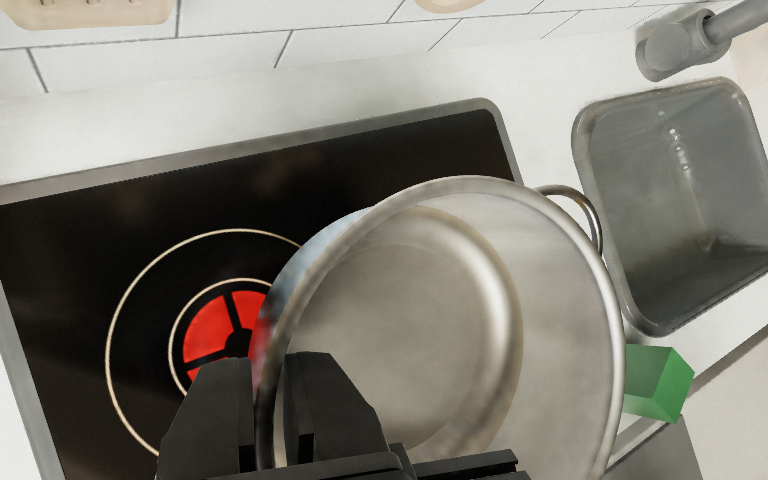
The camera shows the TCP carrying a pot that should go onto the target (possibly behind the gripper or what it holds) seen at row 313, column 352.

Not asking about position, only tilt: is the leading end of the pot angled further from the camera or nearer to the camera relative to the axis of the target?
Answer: nearer
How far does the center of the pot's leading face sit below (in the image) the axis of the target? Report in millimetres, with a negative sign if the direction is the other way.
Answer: +14.4
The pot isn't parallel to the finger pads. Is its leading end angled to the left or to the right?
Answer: left
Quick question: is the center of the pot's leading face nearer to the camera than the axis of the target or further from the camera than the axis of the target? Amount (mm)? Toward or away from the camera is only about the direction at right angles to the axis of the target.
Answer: nearer, 7.2 mm
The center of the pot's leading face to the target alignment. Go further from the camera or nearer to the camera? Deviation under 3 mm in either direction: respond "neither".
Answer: further
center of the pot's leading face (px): (392, 350)
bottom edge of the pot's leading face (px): (372, 478)
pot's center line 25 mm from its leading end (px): (426, 368)
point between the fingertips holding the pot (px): (267, 387)
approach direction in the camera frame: [-0.43, 0.14, 0.89]
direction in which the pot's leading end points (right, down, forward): [-0.44, -0.03, 0.90]
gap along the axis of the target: 62.1 mm
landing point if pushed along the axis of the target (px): (336, 340)
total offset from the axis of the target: 16.1 mm
